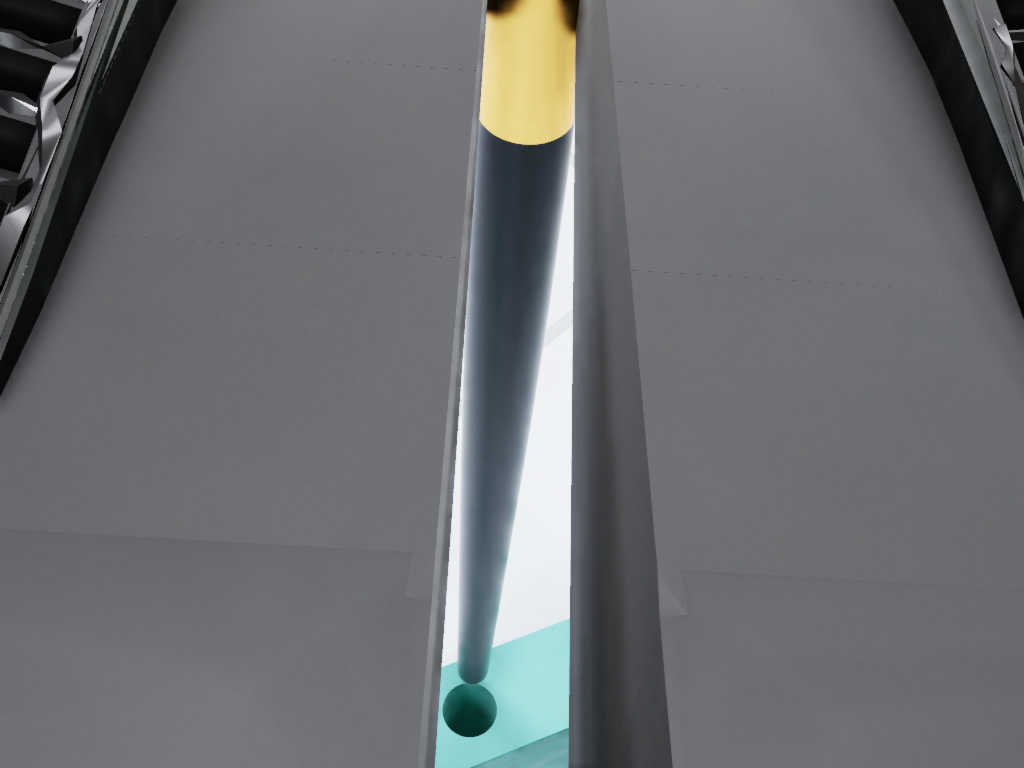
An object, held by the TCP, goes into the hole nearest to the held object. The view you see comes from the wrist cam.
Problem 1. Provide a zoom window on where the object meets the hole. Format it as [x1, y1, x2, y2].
[350, 558, 560, 768]
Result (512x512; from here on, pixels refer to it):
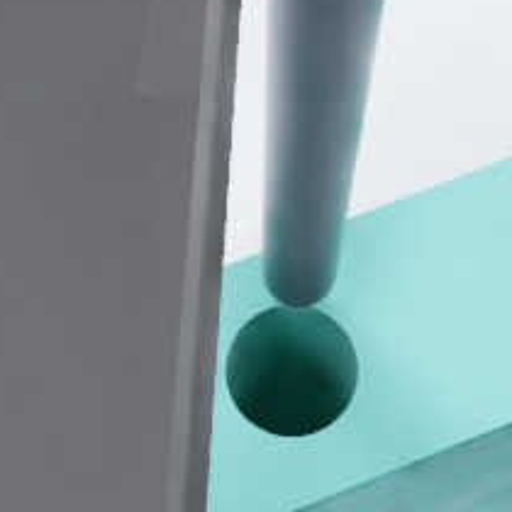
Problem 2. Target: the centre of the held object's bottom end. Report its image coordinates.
(297, 284)
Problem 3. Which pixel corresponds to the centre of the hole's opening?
(291, 370)
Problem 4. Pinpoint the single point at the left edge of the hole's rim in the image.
(225, 361)
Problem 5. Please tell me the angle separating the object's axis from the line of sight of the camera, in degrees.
22
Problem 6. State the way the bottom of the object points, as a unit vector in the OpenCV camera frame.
[-0.06, 0.58, 0.81]
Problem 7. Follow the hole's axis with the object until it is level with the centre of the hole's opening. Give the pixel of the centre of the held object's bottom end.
(296, 299)
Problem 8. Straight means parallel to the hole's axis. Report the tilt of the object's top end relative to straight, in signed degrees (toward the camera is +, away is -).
-5°
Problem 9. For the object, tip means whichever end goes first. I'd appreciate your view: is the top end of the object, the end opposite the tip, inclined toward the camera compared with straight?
No
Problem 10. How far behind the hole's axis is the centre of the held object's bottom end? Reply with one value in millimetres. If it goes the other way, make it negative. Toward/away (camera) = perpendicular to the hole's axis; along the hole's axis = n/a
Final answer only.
4
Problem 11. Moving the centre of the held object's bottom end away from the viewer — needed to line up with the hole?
no
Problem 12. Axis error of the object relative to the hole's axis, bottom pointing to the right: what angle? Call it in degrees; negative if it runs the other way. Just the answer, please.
1
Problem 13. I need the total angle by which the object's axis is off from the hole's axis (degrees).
5
